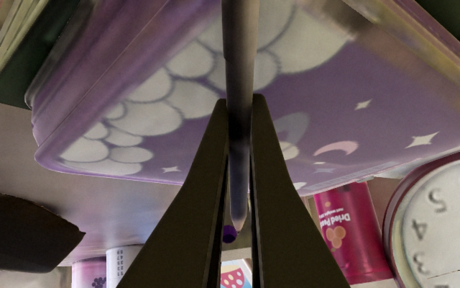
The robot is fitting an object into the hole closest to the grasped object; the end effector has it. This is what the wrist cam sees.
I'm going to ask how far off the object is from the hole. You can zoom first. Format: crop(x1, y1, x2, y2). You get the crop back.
crop(180, 170, 280, 270)
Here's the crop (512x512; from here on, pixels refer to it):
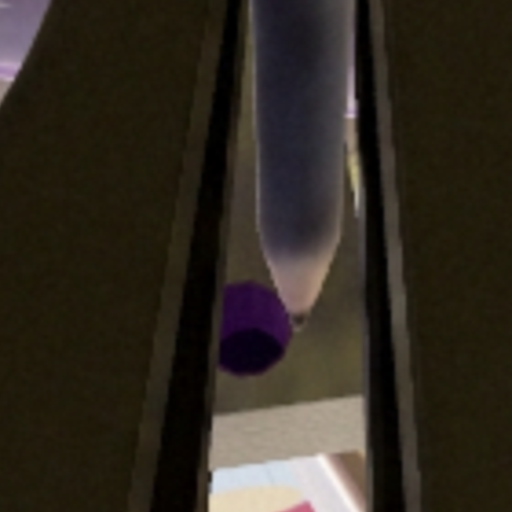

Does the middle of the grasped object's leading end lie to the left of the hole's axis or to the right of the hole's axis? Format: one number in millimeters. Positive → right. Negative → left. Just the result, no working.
+5.3

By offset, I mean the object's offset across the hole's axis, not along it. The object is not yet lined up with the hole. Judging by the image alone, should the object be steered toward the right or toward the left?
Toward the left

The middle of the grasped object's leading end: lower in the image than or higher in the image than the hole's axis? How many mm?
0.3 mm lower

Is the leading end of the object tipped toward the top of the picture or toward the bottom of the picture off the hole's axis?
down

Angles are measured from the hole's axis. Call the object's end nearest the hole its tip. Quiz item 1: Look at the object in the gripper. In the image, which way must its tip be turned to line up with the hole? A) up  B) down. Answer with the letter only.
A
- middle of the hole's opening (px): (244, 328)
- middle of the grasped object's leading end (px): (298, 325)
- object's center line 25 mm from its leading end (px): (299, 216)
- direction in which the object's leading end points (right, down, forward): [0.02, 0.56, 0.83]

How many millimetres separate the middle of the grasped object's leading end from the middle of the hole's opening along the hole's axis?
Hard to tell when looking along the axis: about 0 to 7 mm. A side view would help.
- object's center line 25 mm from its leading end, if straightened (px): (299, 272)
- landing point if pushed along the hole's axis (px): (298, 331)
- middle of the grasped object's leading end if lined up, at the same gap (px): (243, 322)
